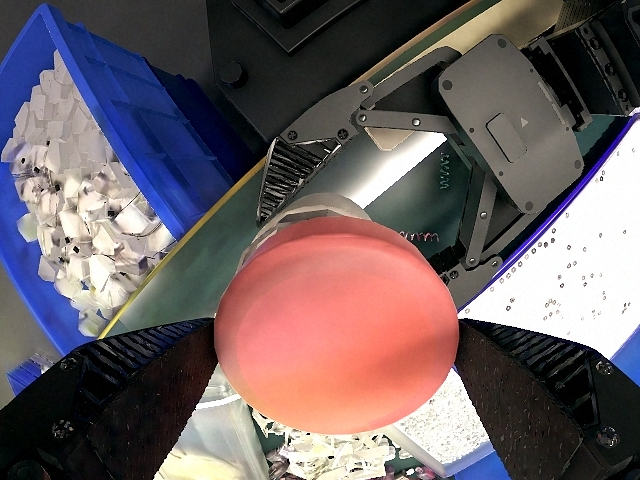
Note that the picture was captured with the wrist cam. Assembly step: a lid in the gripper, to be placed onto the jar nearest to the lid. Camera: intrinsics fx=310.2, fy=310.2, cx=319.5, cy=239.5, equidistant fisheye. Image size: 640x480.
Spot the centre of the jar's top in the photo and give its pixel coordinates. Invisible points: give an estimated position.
(315, 304)

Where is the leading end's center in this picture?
(336, 318)

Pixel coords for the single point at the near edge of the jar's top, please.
(322, 217)

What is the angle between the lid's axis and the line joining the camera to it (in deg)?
31°

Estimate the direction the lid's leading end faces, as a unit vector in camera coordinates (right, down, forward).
[0.05, -0.28, 0.96]

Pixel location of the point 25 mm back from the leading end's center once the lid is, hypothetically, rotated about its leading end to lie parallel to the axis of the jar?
(335, 355)

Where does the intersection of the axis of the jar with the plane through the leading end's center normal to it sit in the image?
(313, 316)

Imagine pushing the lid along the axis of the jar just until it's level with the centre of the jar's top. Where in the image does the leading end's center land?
(336, 306)

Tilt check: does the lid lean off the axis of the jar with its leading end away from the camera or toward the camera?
toward

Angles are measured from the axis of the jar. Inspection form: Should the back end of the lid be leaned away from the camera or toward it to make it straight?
The back end should be leaned 3° toward the camera.

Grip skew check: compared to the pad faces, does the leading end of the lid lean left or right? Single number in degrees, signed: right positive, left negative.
0

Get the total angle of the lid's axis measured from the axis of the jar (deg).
3°
